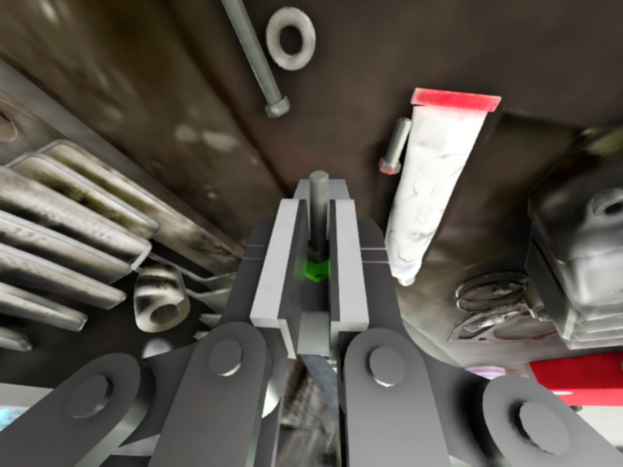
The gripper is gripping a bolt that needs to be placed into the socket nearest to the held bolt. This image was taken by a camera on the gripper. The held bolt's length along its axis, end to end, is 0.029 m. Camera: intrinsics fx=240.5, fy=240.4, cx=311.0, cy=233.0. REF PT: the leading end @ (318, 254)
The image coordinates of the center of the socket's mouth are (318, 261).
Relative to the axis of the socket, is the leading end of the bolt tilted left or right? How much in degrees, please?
Left, 1°
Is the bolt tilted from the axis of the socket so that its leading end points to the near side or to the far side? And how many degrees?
Near side, 5°
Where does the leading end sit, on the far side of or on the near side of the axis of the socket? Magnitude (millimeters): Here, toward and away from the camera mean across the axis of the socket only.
Far side, 2.0 mm
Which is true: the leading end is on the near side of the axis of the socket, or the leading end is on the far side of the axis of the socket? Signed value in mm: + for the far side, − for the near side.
2.0
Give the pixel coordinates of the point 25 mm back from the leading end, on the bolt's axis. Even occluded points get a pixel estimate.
(317, 191)
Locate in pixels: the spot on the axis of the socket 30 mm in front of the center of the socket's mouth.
(315, 188)
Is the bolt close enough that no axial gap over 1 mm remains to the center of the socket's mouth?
Yes
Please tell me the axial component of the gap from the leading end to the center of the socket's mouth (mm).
0.9 mm
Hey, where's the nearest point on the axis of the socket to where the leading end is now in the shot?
(318, 259)
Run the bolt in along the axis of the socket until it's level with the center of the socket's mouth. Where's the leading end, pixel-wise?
(318, 256)
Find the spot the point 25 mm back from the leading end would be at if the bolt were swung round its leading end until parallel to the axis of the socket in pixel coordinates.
(316, 196)
